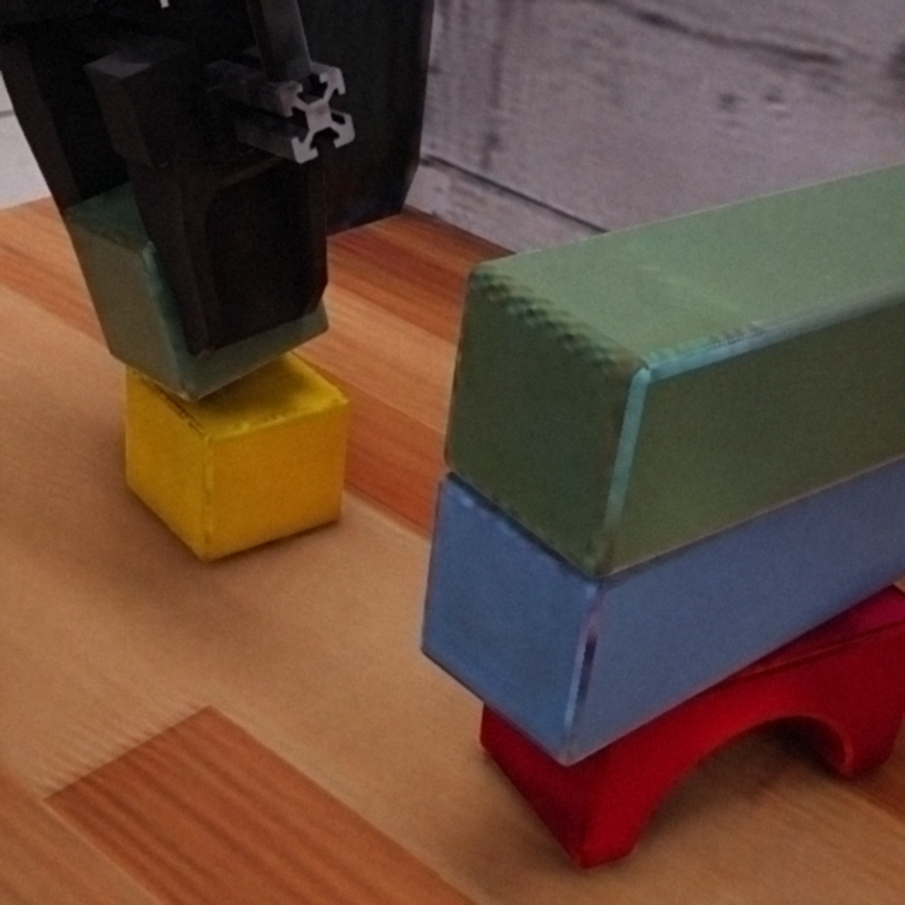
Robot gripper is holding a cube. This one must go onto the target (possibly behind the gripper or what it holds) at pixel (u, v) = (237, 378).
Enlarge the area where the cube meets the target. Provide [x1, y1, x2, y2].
[30, 140, 480, 590]
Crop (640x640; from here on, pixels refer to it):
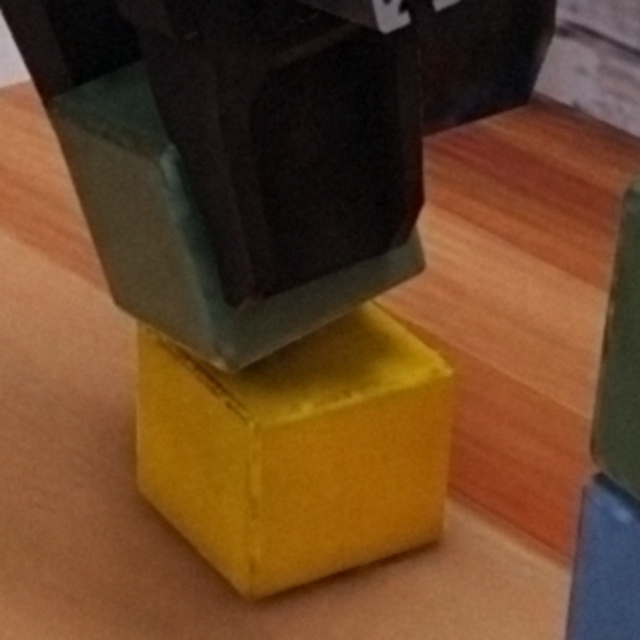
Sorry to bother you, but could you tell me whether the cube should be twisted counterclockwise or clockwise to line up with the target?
Clockwise
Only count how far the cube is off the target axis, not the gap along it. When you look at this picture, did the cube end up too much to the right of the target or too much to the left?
left
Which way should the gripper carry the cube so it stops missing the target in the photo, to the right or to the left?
It should carry it to the right.
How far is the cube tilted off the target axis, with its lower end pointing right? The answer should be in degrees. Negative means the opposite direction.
16.0
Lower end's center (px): (271, 292)
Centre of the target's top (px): (295, 338)
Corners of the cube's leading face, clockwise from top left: (112, 312), (309, 214), (435, 272), (229, 380)
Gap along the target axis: 6.3 mm
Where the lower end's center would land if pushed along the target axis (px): (270, 337)
